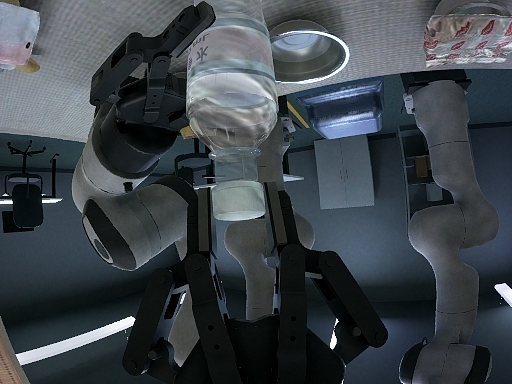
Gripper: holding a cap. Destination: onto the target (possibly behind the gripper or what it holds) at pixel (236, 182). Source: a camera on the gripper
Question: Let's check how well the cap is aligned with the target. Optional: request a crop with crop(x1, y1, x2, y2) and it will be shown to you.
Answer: crop(180, 150, 280, 250)
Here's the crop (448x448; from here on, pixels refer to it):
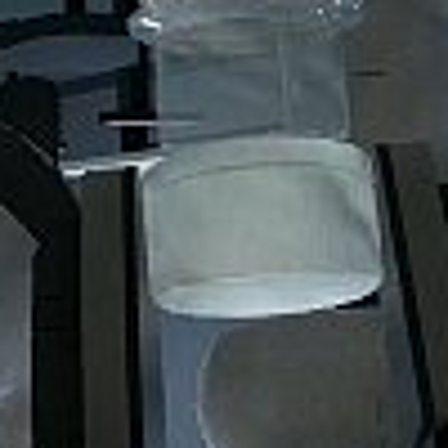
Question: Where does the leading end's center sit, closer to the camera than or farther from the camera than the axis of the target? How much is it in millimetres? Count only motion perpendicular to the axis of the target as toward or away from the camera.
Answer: Can't tell exactly from this view: somewhere between 12.0 mm closer and 16.0 mm farther. I'd look again from closer, or from another side.
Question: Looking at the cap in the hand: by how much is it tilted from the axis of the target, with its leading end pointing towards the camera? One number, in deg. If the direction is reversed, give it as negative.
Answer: -14
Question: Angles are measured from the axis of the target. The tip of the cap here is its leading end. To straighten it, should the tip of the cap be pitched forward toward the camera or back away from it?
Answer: The tip should be pitched forward toward the camera.
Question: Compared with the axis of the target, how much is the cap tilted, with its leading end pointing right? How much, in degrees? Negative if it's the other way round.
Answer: 0
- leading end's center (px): x=256, y=175
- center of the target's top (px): x=255, y=145
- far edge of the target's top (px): x=255, y=153
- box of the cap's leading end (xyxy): [141, 135, 371, 207]
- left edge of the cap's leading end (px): x=140, y=184
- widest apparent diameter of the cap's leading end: 231 px
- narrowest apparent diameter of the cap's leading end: 70 px
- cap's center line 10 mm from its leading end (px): x=262, y=249
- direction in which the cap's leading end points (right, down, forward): [-0.10, -0.96, 0.27]
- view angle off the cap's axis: 73°
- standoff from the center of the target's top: 3.9 mm
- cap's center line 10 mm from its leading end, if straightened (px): x=262, y=251
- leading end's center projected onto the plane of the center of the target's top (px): x=254, y=145
